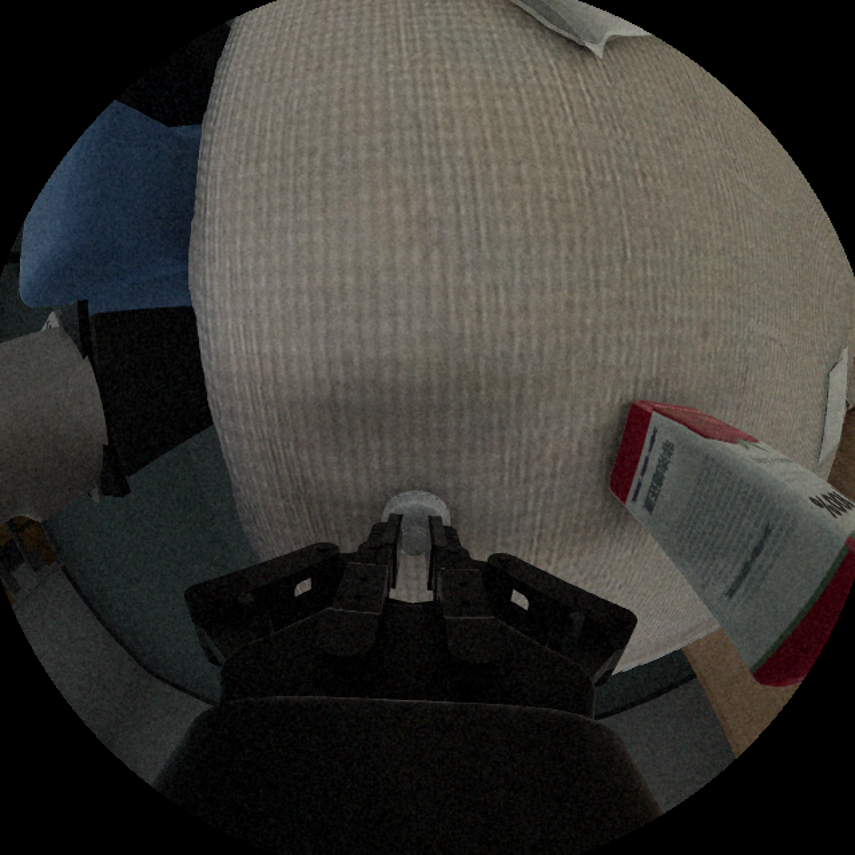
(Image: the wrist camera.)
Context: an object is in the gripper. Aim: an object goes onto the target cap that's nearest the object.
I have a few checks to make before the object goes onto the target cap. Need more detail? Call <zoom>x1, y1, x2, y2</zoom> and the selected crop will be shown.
<zoom>350, 460, 490, 600</zoom>
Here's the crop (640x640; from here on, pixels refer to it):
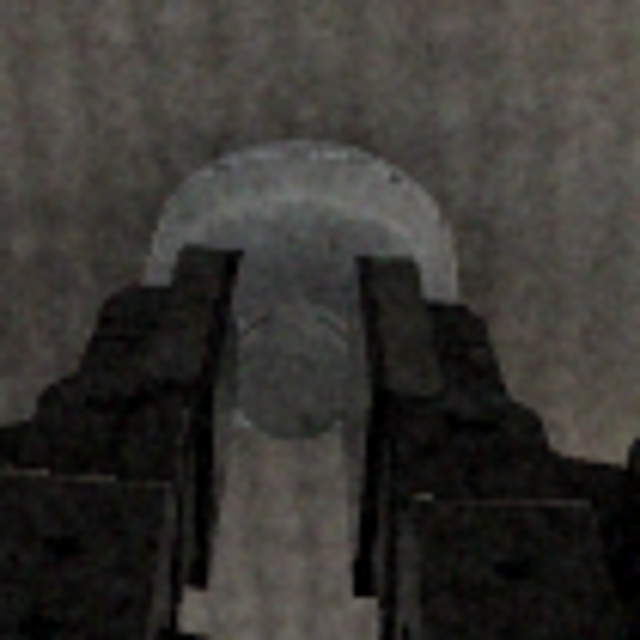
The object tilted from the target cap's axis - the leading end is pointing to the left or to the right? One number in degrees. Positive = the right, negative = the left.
0
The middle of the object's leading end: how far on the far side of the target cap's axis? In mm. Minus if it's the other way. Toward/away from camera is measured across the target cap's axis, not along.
0
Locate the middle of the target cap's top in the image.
(297, 328)
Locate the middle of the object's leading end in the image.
(294, 350)
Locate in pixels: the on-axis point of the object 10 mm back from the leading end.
(291, 396)
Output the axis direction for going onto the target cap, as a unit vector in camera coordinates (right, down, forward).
[0.02, -0.33, 0.94]
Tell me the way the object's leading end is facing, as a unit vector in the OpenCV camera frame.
[0.00, -0.19, 0.98]
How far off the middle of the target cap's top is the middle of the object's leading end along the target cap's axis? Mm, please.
4 mm
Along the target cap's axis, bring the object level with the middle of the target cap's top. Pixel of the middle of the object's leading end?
(296, 327)
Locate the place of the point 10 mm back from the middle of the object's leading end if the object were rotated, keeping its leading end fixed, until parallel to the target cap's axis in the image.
(290, 406)
